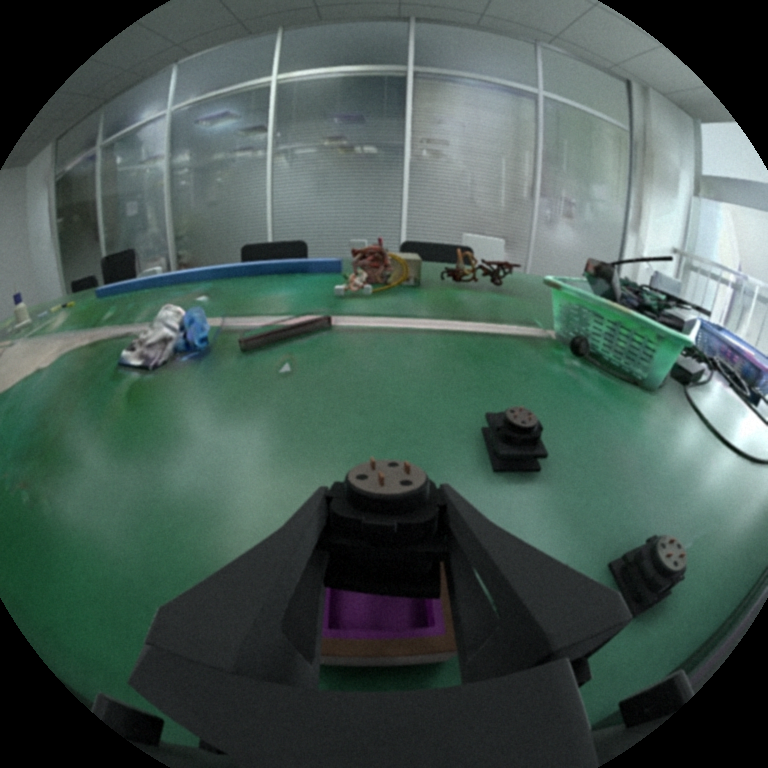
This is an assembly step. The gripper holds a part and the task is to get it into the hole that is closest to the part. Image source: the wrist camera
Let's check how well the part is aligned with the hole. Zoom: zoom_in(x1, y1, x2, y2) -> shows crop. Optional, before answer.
zoom_in(240, 410, 530, 700)
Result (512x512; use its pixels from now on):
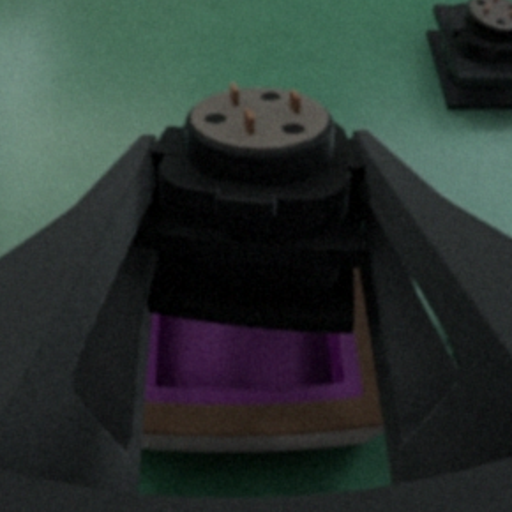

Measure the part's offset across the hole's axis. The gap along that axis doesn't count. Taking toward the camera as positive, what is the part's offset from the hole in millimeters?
-3.7 mm

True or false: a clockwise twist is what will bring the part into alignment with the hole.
False

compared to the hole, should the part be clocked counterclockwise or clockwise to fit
counterclockwise

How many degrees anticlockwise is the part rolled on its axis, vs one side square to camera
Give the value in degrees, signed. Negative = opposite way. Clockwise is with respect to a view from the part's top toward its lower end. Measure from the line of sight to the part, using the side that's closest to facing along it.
-7

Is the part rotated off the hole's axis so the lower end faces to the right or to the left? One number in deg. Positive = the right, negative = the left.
3

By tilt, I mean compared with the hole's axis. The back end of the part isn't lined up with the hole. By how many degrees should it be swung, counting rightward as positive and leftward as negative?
+3°

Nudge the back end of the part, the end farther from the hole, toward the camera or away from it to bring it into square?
Toward the camera

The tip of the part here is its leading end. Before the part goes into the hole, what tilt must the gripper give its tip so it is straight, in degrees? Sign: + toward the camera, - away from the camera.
-22°
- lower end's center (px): [257, 255]
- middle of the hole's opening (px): [243, 299]
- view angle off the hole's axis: 22°
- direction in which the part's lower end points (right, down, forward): [-0.01, 0.99, 0.16]
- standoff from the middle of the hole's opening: 17.7 mm
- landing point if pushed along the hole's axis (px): [254, 286]
